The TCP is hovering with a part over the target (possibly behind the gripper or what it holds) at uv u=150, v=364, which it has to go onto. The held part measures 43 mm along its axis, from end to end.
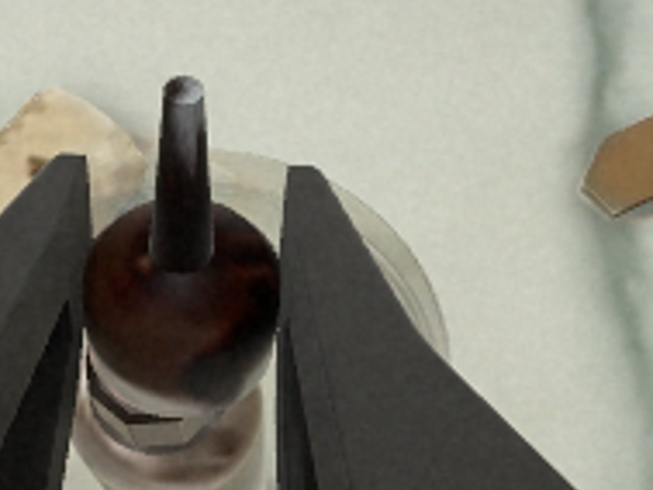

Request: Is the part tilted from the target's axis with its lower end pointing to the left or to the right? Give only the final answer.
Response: left

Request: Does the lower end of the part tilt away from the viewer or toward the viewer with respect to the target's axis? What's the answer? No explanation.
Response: toward

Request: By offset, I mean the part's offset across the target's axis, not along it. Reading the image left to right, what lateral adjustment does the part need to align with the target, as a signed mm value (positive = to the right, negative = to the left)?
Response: -4.0 mm

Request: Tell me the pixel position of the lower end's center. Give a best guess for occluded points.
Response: (180, 343)

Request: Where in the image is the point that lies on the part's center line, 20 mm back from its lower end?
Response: (181, 243)

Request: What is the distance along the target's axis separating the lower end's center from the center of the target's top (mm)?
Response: 6.9

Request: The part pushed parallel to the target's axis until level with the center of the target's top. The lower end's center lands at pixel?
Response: (185, 362)

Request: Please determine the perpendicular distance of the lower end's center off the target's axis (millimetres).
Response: 4.1

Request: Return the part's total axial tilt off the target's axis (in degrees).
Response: 11
